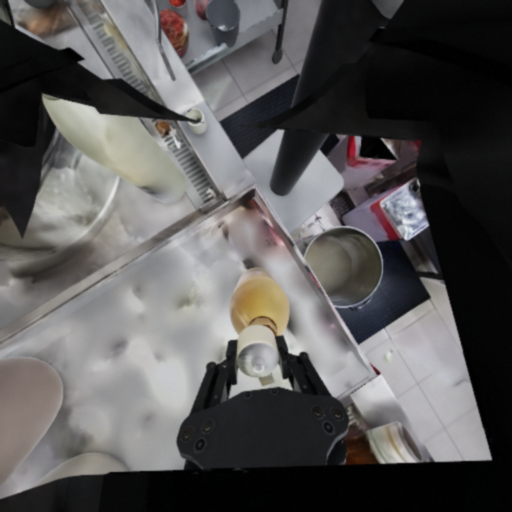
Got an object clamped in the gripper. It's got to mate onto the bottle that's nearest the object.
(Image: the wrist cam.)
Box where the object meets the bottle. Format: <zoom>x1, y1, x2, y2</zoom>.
<zoom>210, 280, 310, 380</zoom>
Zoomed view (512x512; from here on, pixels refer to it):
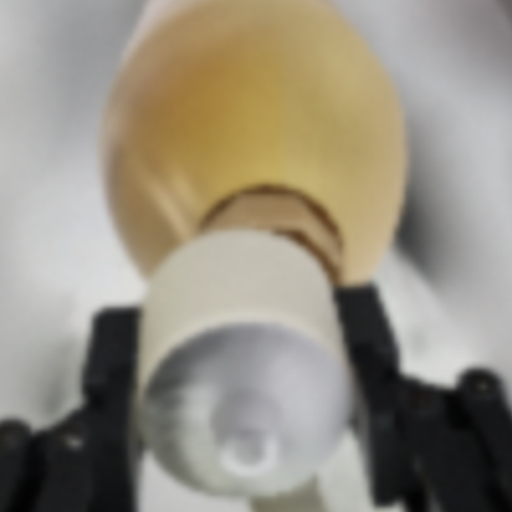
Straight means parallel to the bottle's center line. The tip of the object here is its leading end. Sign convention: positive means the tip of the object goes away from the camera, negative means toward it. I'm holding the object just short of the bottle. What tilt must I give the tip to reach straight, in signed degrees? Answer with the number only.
11
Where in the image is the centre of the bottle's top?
[270, 295]
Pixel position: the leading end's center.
[238, 310]
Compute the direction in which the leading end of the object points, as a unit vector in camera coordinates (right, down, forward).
[-0.05, -0.21, 0.98]
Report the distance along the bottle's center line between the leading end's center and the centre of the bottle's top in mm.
5 mm
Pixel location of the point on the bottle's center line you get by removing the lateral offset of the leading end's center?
[272, 307]
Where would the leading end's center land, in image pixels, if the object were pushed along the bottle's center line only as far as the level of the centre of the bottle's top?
[237, 298]
